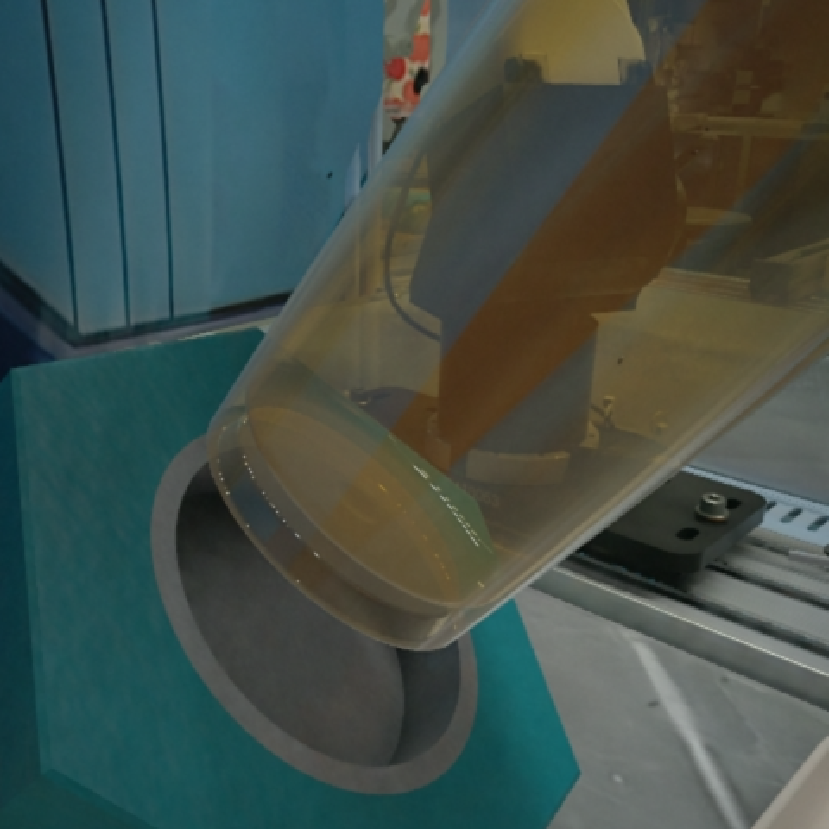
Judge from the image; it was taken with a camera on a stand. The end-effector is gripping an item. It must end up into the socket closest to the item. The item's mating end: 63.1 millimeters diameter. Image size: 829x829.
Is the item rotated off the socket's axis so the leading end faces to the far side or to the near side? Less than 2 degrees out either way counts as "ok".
Near side
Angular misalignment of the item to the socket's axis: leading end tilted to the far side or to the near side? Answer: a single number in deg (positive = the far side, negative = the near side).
-11
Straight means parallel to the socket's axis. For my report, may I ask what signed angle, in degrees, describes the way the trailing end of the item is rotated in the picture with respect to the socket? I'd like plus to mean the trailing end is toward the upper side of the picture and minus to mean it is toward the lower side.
+7°
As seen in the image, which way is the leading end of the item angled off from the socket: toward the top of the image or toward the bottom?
bottom
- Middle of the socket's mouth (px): [330, 592]
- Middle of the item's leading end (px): [336, 524]
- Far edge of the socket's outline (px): [403, 529]
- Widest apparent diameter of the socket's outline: 363 px
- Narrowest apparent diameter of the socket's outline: 227 px
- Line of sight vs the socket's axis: 52 degrees
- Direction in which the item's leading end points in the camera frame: [-0.64, 0.70, 0.31]
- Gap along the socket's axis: 9.6 mm
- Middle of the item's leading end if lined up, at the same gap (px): [363, 566]
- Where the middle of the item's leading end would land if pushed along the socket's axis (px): [304, 551]
